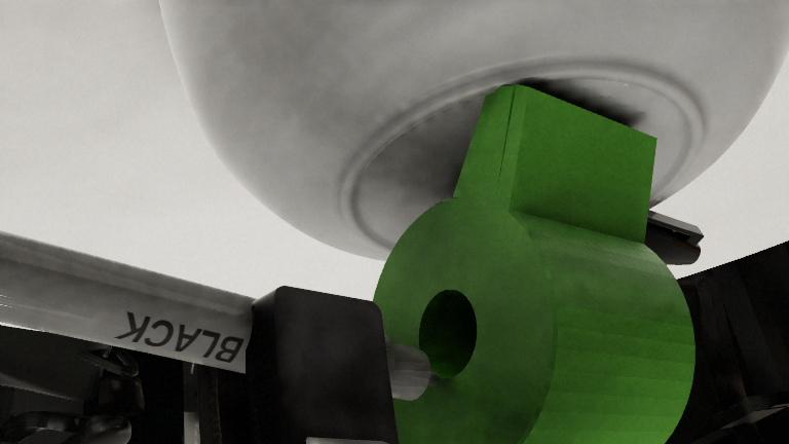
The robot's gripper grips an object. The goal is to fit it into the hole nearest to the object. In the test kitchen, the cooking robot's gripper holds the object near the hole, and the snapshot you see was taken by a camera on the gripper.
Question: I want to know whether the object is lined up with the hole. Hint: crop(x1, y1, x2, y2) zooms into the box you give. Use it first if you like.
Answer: crop(320, 204, 560, 444)
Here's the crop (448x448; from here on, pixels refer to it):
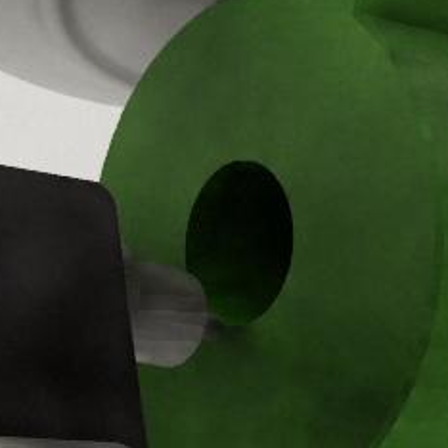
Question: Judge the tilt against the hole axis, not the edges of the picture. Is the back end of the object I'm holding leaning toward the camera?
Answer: Yes.
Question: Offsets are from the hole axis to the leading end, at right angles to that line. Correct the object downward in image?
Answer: No
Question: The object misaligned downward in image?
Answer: Yes
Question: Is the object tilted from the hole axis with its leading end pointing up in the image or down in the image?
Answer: down
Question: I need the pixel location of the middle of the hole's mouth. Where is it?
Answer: (236, 242)
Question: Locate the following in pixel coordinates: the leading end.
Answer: (219, 329)
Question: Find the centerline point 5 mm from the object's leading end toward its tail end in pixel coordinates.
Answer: (184, 321)
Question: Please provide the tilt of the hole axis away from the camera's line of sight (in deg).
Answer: 50
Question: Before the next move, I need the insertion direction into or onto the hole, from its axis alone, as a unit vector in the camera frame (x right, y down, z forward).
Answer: [0.80, 0.17, 0.58]
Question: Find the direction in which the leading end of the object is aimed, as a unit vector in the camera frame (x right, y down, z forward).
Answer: [0.73, 0.30, 0.61]
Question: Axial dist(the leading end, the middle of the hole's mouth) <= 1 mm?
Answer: yes
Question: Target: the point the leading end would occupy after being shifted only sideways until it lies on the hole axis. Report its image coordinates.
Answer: (230, 241)
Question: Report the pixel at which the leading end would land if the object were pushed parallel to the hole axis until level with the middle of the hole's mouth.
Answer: (225, 329)
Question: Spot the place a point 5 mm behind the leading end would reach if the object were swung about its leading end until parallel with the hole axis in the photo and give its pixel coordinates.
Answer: (181, 326)
